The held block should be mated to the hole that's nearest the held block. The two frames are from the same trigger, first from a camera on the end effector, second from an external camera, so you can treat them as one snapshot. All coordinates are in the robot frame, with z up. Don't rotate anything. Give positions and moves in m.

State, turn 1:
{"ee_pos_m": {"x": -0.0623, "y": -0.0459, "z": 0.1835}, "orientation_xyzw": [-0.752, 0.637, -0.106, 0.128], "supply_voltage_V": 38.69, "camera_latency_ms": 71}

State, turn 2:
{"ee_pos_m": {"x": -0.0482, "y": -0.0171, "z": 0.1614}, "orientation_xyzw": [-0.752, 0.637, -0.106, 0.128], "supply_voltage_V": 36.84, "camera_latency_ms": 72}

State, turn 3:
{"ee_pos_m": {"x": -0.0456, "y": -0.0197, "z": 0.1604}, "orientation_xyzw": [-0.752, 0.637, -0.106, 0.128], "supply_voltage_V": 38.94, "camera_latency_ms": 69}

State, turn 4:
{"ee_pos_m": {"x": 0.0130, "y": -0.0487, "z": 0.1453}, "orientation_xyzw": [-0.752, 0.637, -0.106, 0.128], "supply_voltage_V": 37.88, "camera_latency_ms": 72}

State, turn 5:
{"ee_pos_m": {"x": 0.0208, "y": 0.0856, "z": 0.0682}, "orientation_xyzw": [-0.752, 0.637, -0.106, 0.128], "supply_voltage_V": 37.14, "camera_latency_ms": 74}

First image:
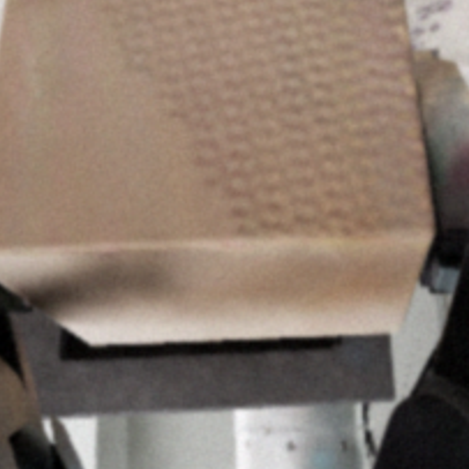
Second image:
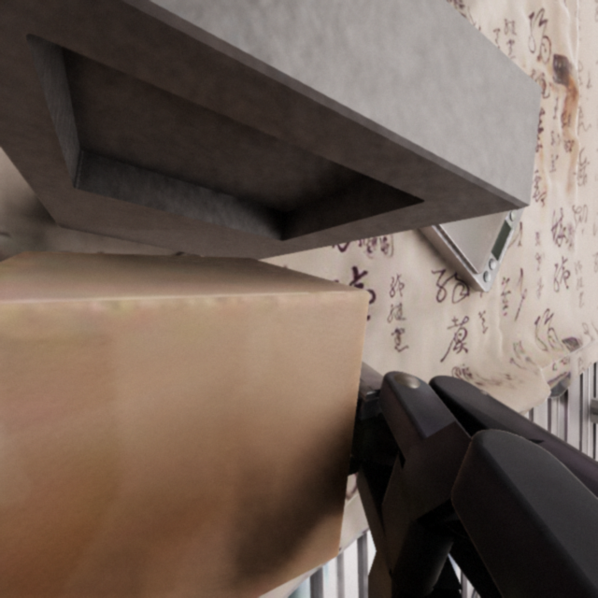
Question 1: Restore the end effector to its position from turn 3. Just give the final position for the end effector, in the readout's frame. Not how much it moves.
{"x": -0.0456, "y": -0.0197, "z": 0.1604}
